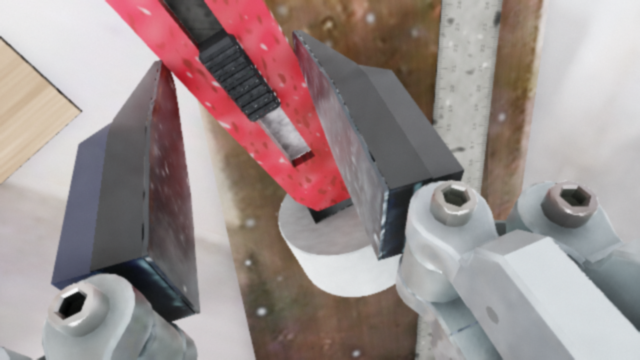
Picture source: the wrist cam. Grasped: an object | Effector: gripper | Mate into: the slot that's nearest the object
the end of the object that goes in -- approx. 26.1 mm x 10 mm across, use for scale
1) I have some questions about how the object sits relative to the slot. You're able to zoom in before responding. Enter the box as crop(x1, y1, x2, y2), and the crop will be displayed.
crop(160, 0, 500, 340)
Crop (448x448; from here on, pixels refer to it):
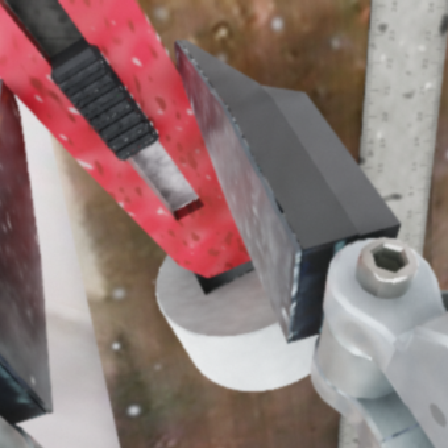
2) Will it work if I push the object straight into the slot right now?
No. Tilt the object's tail end 8° right and 9° away from the camera, pivoting on its leading end. Twist it 8° counterclockwise, as seen from its tail end. Then slide it straight in.
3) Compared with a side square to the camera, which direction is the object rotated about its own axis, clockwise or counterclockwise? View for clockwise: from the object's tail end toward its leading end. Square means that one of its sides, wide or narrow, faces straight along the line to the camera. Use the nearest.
clockwise
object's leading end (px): (236, 253)
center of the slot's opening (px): (239, 261)
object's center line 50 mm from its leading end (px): (151, 134)
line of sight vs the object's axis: 40°
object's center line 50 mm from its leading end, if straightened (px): (173, 104)
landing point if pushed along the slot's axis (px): (240, 262)
